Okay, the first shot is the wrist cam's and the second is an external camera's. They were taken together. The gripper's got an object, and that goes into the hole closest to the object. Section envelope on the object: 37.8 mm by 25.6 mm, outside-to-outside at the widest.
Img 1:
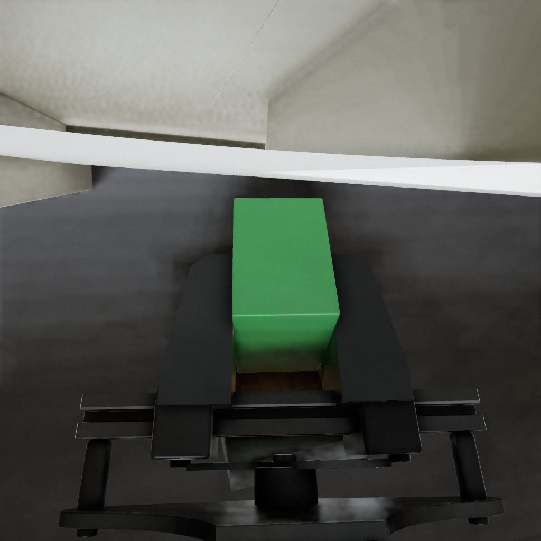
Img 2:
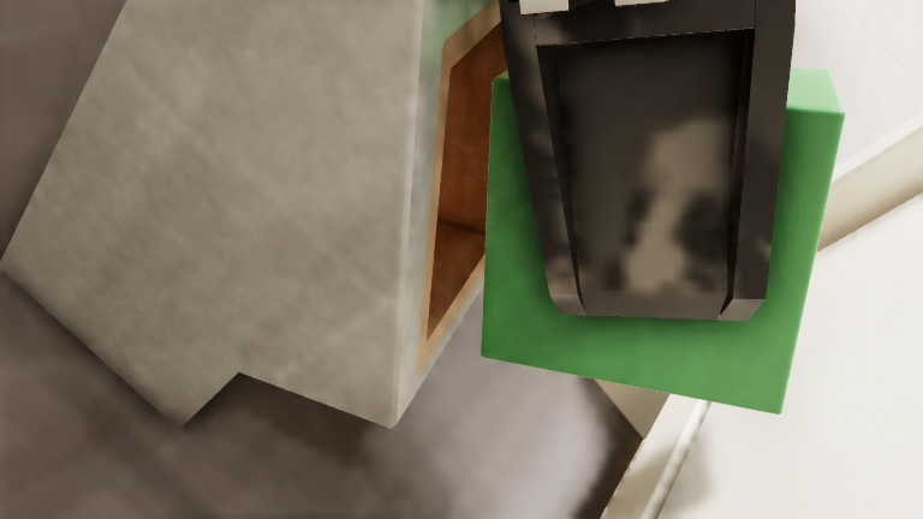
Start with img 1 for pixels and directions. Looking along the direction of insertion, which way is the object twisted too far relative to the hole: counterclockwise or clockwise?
clockwise
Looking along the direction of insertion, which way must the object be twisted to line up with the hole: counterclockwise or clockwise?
counterclockwise
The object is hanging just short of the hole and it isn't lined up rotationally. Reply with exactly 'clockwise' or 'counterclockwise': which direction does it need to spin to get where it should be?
counterclockwise
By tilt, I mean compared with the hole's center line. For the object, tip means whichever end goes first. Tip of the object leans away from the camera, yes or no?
Yes
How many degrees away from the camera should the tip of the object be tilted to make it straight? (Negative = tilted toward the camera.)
-8°
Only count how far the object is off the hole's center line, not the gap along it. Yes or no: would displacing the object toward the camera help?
Yes
